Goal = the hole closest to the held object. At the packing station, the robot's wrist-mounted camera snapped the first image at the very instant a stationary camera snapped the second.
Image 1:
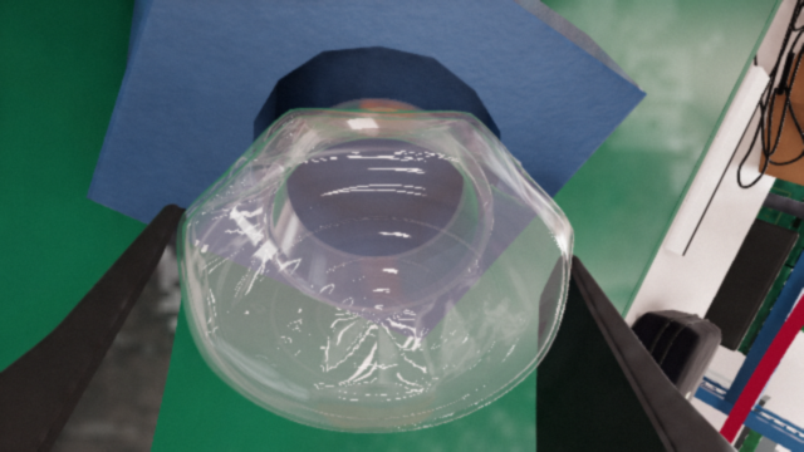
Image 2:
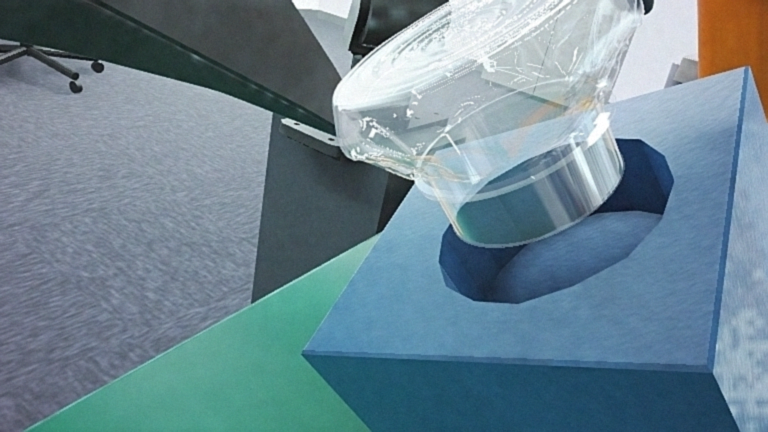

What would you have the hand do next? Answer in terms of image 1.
Tilt the held object's back end 3° left, pivoting on its leading end. Then guide it straight in.
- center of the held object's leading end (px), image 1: [375, 187]
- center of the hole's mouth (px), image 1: [376, 171]
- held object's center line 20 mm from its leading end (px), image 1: [376, 239]
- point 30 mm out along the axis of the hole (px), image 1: [368, 249]
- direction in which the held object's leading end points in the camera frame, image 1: [-0.05, -0.57, 0.82]
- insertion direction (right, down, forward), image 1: [0.01, -0.57, 0.82]
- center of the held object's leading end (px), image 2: [532, 189]
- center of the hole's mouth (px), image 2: [544, 212]
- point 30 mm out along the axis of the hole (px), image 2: [487, 110]
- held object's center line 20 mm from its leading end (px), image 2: [499, 117]
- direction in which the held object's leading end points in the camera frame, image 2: [0.48, 0.77, 0.42]
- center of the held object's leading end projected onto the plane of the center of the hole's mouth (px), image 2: [544, 211]
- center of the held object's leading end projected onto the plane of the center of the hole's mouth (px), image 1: [377, 171]
